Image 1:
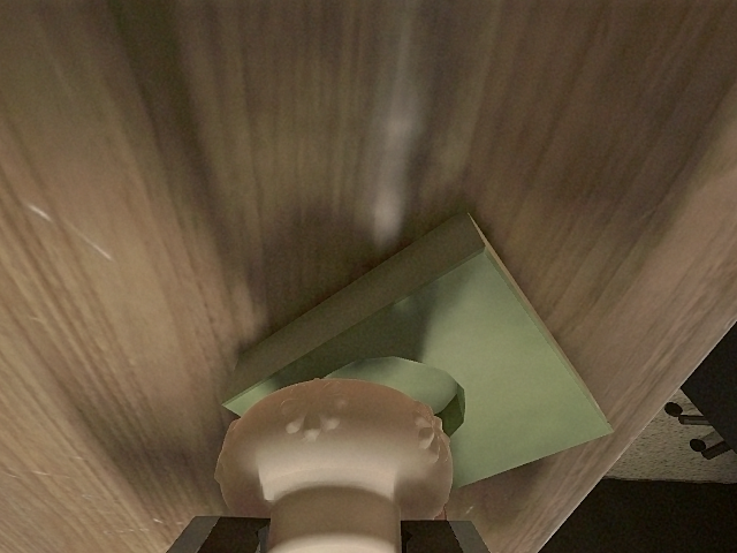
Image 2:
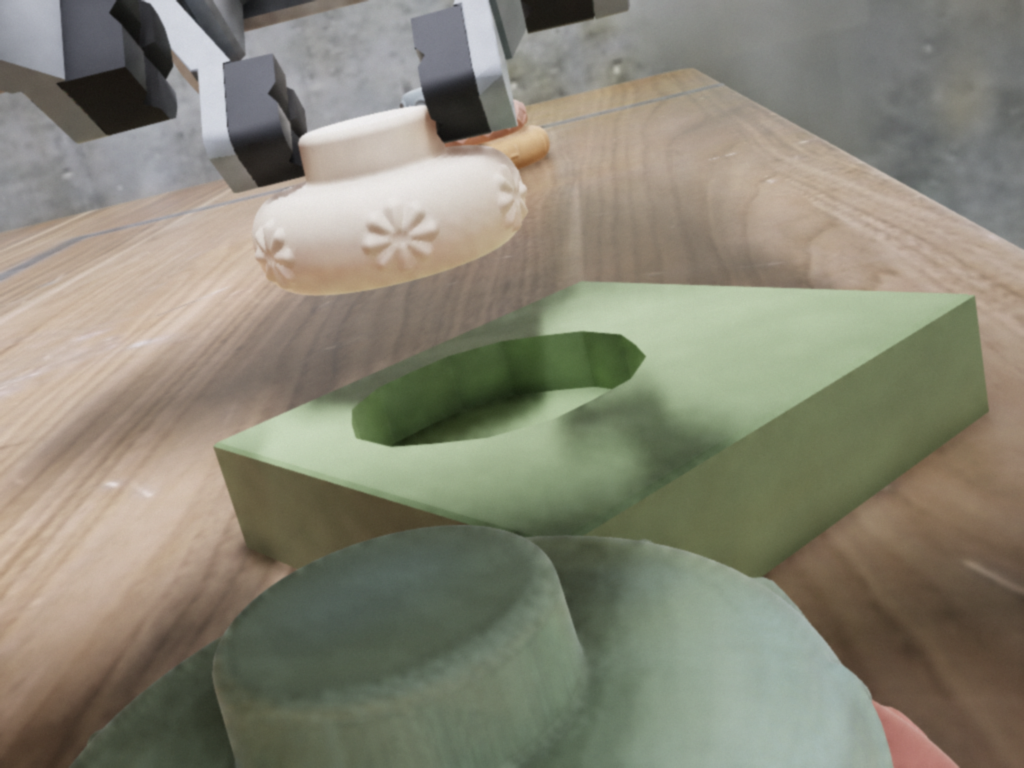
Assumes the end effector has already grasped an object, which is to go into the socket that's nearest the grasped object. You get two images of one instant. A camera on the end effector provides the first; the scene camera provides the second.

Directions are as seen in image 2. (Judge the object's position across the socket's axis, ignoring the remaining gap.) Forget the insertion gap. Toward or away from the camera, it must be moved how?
Toward the camera
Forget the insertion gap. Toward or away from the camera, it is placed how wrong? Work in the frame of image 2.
Too far away from the camera
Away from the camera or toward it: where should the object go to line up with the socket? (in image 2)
Toward it
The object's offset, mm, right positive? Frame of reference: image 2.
-11.0 mm
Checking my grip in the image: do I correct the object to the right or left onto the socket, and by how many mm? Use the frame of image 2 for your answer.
Right, 11.0 mm
